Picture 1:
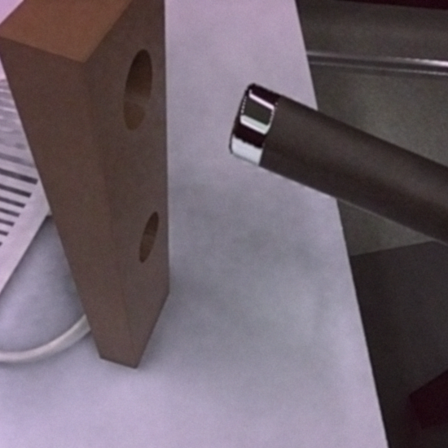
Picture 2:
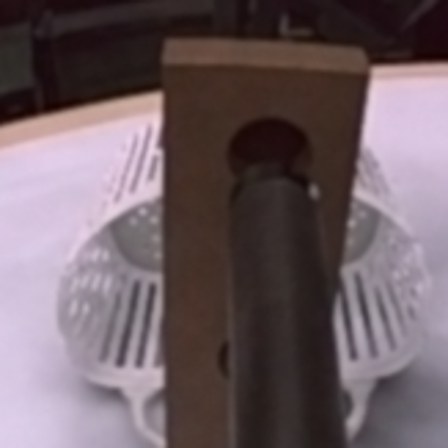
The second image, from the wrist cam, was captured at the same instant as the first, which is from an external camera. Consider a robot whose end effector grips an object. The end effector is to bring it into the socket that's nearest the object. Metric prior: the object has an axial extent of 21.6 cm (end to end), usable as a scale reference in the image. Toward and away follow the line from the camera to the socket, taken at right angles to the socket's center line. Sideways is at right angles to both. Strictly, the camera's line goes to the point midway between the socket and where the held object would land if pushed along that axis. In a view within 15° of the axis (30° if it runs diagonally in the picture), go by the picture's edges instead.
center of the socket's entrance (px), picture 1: (138, 91)
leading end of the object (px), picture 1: (237, 117)
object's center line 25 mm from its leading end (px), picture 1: (326, 152)
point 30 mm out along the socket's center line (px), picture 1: (246, 125)
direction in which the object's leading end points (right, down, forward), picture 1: [-0.94, -0.33, -0.10]
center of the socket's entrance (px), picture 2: (269, 155)
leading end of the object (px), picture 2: (272, 196)
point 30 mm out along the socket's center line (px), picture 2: (276, 211)
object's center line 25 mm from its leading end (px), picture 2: (278, 262)
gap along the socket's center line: 27.4 mm
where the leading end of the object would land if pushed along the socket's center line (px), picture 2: (267, 147)
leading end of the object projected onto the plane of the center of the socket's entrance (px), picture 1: (136, 85)
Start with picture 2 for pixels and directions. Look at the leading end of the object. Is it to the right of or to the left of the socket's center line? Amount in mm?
0.4 mm left
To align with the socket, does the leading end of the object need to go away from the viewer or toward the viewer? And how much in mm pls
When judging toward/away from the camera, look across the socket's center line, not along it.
2.3 mm away
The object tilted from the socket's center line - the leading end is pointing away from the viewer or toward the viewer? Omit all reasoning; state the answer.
toward
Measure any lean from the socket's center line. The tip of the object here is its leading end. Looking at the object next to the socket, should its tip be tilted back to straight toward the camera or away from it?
Its tip should be tilted back away from the camera.
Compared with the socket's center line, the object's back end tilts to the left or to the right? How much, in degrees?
0.7° left
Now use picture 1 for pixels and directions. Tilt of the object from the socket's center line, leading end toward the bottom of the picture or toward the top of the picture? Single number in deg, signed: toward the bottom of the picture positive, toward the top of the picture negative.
-3.4
